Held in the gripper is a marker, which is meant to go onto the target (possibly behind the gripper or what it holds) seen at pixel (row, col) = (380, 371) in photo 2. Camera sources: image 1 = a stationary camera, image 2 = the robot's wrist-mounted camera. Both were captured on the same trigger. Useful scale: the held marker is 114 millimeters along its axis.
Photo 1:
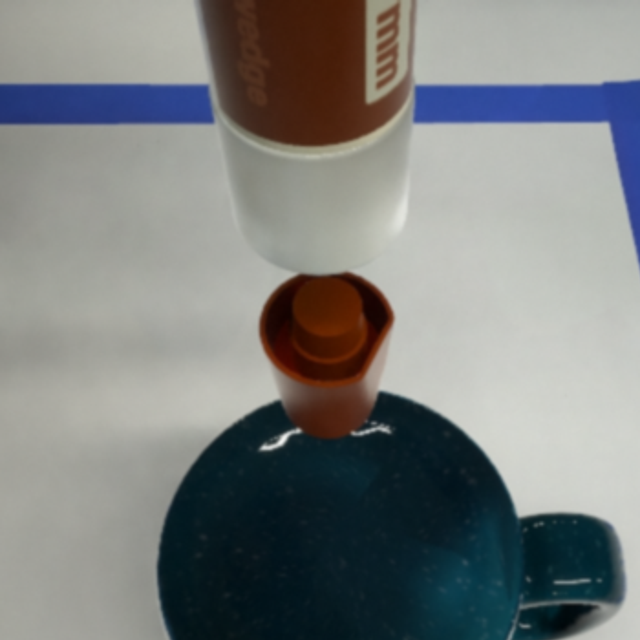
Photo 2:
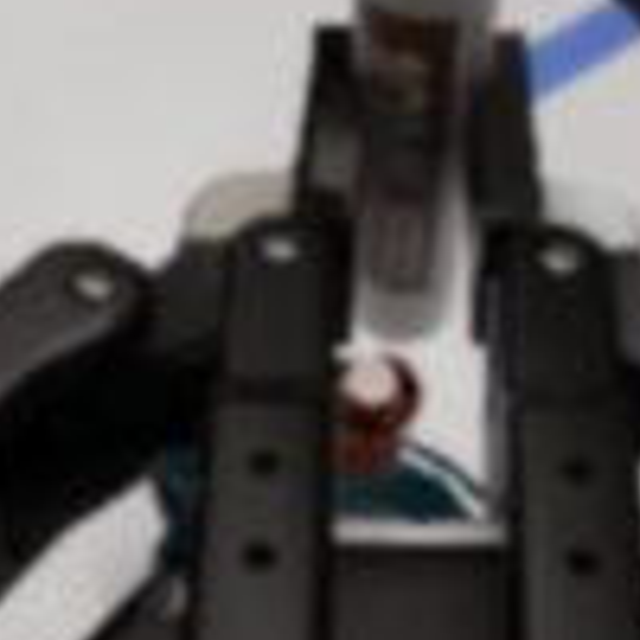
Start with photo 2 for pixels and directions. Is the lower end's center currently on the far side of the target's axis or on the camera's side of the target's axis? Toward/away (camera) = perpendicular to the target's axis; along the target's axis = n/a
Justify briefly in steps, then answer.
Photo 2: lower end at [401, 295], target at [371, 380]
Photo 1: lower end at [320, 206], target at [327, 305]
Let g be the gap along the axis, d the offset away from photo 2's camera, and s the offset to the right in photo 2
s ≈ 3.4 mm
In photo 2 it looks 13.9 mm out along the axis: 0.46 g + 0.89 d - 0.01 s = 13.9
In photo 1 it looks 10.2 mm out along the axis: 0.52 g - 0.56 d - 0.64 s = 10.2
Solving: g = 26.1 mm, d = 2.2 mm
Final answer: Far side
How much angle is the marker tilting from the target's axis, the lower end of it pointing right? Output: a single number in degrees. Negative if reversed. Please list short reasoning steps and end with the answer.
Lower end at [401, 295]
50 mm back along its center line: [416, 118]
If it were straight, that would be at [423, 102]
The difference has a component of 6.0 px left
At about 7.51 px/mm, that's 6.0 / 7.51 = 0.8 mm
Its rear end leans asin(0.8 / 50) = 1° that way, so its lower end points right
Final answer: 1
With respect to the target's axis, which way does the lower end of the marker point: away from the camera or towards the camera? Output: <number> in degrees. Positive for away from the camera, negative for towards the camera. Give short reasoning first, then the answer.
If it were straight, the marker would be seen about 31° from end-on
It's seen about 28° from end-on
Its rear end leans 31 - 28 = 3° towards the camera, so its lower end points away from the camera
Final answer: 3
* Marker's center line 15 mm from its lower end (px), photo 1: [313, 93]
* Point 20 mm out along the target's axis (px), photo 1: [326, 211]
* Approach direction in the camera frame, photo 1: [-0.08, 0.43, 0.90]
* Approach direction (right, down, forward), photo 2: [-0.10, 0.61, 0.78]
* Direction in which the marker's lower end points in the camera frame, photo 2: [-0.08, 0.57, 0.82]
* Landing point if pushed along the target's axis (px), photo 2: [392, 371]
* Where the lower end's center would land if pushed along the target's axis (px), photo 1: [322, 332]
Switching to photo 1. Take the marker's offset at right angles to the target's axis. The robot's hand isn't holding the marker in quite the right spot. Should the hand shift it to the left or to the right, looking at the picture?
It should shift it to the right.
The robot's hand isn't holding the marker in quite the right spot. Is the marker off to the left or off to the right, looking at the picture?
It's off to the left.
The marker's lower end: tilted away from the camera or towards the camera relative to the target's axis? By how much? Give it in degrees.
3 degrees towards
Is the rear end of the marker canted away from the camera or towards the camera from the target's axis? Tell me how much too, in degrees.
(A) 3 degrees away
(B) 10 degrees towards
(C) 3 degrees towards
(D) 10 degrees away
A
